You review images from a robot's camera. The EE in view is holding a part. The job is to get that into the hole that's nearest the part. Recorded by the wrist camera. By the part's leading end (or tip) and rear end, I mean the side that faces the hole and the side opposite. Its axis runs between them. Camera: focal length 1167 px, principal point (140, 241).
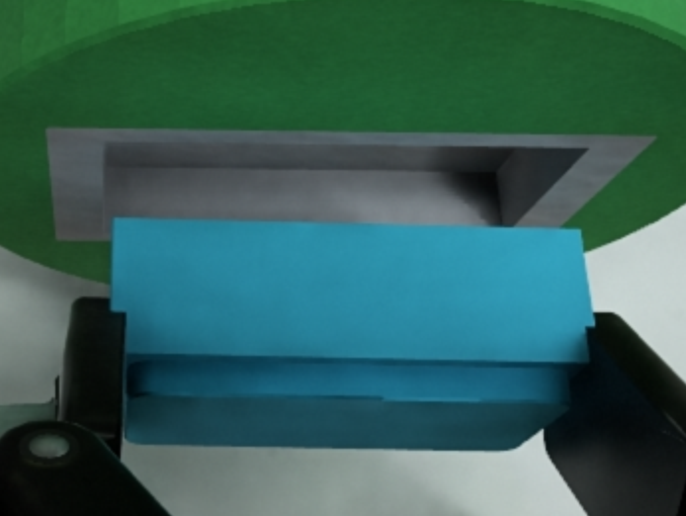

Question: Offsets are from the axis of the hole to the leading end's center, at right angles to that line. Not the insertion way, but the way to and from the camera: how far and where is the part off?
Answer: 6.6 mm too close to the camera

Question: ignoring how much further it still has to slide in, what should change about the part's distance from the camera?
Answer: make it farther

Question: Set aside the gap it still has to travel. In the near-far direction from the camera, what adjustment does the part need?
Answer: Move it farther from the camera.

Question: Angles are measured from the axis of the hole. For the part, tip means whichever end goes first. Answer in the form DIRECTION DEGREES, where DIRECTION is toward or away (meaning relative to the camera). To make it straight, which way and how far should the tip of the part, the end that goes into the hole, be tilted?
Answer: toward 4.4

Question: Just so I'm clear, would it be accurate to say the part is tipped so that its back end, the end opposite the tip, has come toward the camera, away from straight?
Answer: Yes
